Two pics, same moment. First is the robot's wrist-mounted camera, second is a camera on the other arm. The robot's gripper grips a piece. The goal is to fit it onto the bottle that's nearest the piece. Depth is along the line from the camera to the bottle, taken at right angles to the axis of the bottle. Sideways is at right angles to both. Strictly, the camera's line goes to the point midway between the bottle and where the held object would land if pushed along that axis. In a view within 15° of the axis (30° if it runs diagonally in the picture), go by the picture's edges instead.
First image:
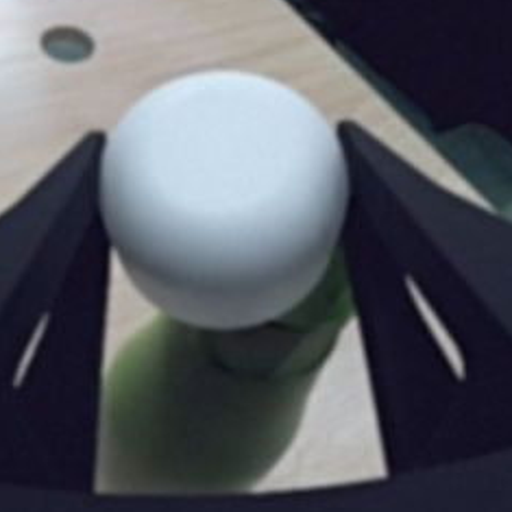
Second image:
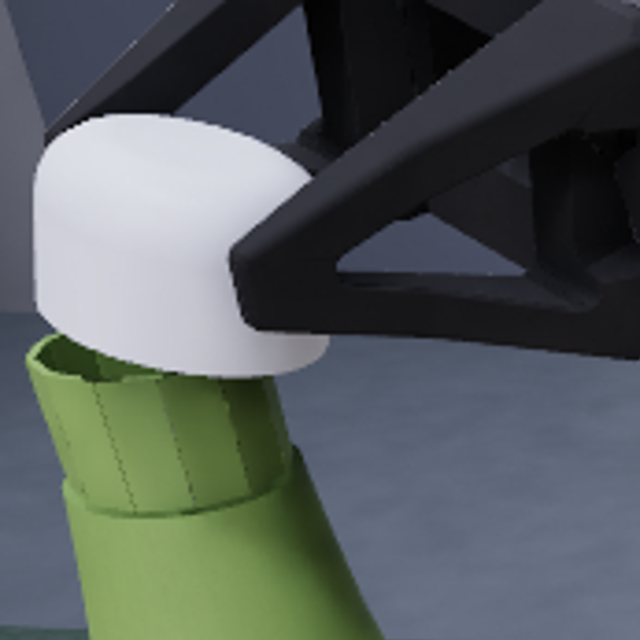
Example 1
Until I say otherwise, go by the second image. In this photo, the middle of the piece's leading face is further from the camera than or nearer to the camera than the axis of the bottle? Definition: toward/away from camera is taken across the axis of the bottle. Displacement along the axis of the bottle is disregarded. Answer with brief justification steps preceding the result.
The second image: leading end at (188, 319), bottle at (146, 344)
The first image: leading end at (224, 225), bottle at (293, 256)
Let g be the gap along the axis, d the offset away from the second image's camera, and s the offset to the right in the second image
s ≈ 7.5 mm
In the second image it looks 3.2 mm out along the axis: 0.95 g + 0.31 d = 3.2
In the first image it looks -14.9 mm across the axis (right is positive): 1.0 d + 0.06 s = -14.9
Solving: g = 8.4 mm, d = -15.4 mm
Final answer: Nearer

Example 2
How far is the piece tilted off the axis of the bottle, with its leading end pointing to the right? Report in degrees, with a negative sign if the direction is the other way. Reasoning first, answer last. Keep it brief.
Leading end at (188, 319)
30 mm back along its center line: (194, 147)
If it were straight, that would be at (135, 138)
The difference has a component of 54.4 px to the right
At about 6.98 px/mm, that's 54.4 / 6.98 = 7.8 mm
Its top leans asin(7.8 / 30) = 15° that way, so its leading end points to the left
Final answer: -15
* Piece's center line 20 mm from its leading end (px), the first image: (224, 179)
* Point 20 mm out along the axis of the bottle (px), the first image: (325, 202)
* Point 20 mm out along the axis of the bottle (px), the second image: (111, 232)
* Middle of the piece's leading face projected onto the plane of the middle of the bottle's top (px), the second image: (201, 366)
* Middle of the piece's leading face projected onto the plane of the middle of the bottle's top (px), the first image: (214, 247)
